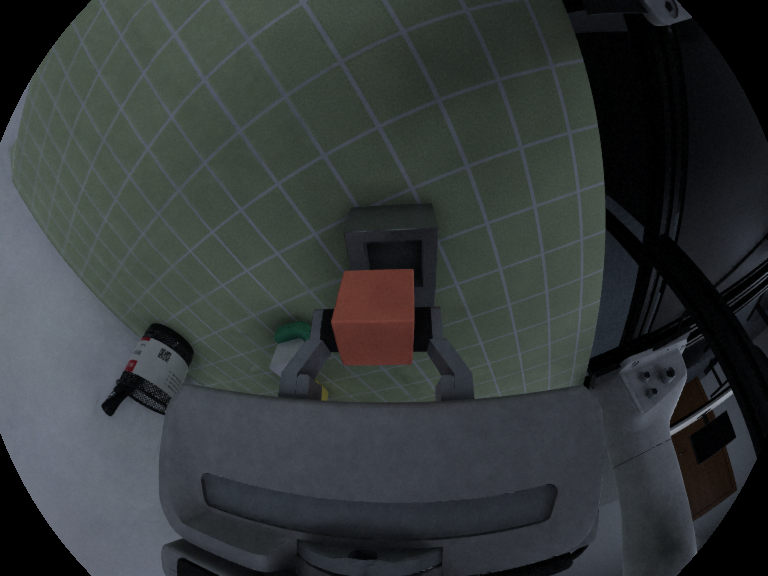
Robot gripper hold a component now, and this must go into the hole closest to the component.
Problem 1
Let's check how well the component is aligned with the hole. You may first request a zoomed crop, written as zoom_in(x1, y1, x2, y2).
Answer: zoom_in(260, 160, 480, 380)
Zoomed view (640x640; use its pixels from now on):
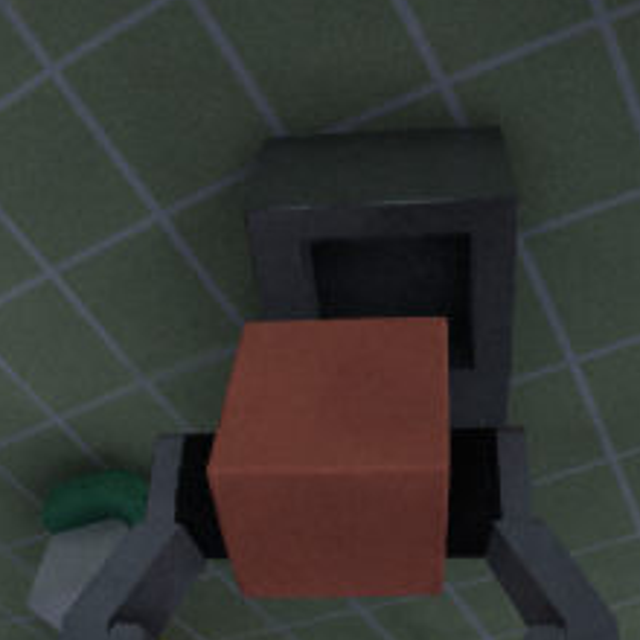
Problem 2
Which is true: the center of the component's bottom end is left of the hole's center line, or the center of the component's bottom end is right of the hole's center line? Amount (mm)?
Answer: Left, 7.9 mm
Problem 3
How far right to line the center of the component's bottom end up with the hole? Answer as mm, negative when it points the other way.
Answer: 7.9
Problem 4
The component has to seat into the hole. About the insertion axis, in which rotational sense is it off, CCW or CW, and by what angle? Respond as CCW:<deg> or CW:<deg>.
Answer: CW:2
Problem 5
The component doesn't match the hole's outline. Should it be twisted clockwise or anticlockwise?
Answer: anticlockwise
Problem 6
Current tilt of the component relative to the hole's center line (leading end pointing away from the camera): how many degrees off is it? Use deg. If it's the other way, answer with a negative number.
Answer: -1
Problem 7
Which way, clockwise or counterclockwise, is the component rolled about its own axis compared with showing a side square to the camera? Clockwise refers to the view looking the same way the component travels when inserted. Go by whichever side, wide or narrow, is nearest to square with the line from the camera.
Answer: Counterclockwise
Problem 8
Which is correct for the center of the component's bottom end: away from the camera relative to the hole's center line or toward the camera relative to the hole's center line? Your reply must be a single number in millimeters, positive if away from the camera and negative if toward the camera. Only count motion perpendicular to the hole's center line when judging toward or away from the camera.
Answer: -7.0
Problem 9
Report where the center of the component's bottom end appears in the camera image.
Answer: (349, 391)
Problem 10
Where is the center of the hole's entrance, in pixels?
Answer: (391, 307)
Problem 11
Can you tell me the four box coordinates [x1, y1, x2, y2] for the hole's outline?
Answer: [297, 232, 476, 374]
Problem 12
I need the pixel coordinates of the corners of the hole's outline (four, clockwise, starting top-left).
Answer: (297, 240), (476, 232), (474, 368), (317, 374)
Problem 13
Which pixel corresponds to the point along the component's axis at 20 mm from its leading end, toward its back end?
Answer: (344, 476)
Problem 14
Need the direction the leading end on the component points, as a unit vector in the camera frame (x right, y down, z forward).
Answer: [0.04, -0.69, 0.72]
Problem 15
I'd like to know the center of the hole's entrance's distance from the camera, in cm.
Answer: 18.1 cm
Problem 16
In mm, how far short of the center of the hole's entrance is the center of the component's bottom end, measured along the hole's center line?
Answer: 34.2 mm
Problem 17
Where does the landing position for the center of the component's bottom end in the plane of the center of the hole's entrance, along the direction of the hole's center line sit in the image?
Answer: (355, 281)
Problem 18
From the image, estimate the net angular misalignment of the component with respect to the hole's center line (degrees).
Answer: 1 deg
